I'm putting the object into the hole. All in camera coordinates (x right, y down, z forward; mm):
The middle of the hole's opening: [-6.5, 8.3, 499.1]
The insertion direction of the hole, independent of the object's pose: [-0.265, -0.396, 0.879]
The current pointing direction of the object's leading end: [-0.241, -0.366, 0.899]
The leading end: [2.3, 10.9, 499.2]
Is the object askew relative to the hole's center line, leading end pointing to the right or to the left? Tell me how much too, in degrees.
Right, 1°

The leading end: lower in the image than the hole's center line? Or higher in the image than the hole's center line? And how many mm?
Lower, 2.4 mm

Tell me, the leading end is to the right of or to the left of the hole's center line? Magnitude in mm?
Right, 8.2 mm

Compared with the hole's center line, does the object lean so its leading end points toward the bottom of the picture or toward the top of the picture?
Down
